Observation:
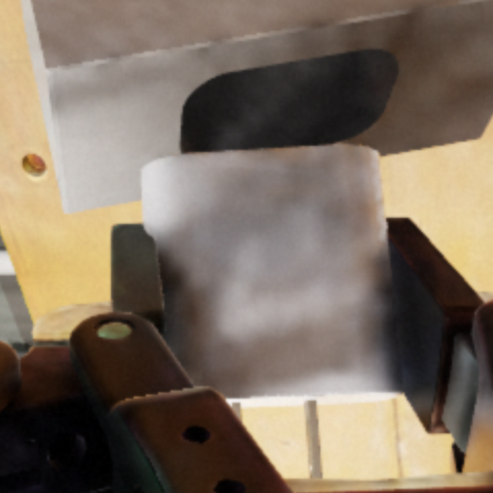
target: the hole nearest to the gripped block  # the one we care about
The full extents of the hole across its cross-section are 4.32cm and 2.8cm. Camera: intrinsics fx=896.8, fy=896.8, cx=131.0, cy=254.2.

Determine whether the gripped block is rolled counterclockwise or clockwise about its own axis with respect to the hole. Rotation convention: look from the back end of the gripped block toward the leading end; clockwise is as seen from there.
Counterclockwise
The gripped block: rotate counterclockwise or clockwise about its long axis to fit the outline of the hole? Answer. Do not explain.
Clockwise
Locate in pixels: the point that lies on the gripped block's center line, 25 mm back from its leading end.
[266, 308]
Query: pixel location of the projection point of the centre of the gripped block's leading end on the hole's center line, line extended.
[312, 173]
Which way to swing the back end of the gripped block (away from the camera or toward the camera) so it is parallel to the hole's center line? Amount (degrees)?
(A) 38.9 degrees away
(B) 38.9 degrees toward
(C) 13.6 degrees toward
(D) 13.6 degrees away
C
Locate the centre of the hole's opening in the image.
[287, 110]
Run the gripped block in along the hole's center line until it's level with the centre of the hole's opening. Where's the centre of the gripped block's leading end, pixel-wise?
[234, 107]
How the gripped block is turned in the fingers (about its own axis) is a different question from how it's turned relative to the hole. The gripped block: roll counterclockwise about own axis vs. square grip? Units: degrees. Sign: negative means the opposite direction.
6.0
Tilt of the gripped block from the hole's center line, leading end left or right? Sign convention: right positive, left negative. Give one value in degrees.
15.1
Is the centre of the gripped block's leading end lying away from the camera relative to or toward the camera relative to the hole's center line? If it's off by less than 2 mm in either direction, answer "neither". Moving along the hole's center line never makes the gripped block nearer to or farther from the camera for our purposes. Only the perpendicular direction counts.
Toward
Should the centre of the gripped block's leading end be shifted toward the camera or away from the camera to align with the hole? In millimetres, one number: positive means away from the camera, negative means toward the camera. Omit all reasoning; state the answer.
7
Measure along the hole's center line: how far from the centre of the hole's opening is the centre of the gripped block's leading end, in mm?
16 mm
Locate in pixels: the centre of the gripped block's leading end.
[257, 173]
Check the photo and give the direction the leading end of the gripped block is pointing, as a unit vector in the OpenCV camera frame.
[-0.03, -0.97, 0.22]
